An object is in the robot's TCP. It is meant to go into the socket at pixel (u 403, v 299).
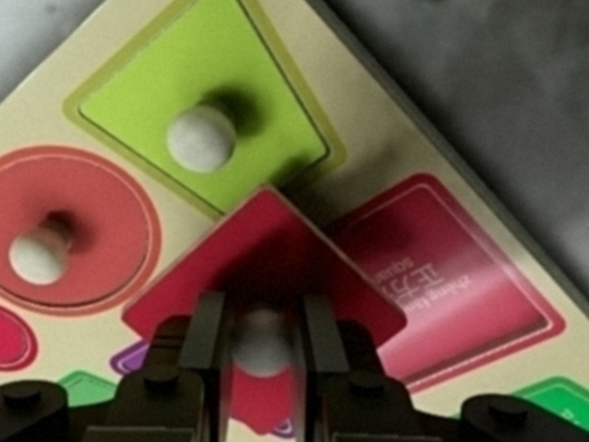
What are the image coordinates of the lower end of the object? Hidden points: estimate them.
(263, 311)
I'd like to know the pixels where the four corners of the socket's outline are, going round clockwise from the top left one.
(263, 275), (423, 182), (553, 325), (387, 394)
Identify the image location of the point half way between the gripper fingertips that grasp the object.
(262, 355)
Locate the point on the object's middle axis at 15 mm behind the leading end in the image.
(262, 356)
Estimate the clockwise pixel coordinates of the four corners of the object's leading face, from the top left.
(119, 308), (265, 178), (409, 314), (261, 428)
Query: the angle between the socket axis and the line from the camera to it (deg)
43°
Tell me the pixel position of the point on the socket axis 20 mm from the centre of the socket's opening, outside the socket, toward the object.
(397, 370)
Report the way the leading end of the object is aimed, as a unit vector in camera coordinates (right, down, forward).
[0.03, -0.35, 0.94]
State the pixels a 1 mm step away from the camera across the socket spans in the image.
3.5
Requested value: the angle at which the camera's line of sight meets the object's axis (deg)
33°
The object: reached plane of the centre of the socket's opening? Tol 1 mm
No
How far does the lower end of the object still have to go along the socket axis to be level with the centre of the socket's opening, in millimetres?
13.0 mm
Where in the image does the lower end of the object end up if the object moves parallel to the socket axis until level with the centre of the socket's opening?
(276, 270)
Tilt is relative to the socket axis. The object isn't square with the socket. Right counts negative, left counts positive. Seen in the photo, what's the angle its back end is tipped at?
-10°
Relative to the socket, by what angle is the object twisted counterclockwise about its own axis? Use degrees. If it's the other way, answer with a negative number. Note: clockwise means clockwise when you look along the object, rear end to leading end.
2
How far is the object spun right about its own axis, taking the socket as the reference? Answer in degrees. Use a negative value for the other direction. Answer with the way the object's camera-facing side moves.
-2
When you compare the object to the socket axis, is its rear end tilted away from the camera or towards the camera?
Towards
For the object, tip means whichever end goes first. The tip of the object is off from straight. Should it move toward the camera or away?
toward
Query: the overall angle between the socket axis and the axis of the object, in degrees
17°
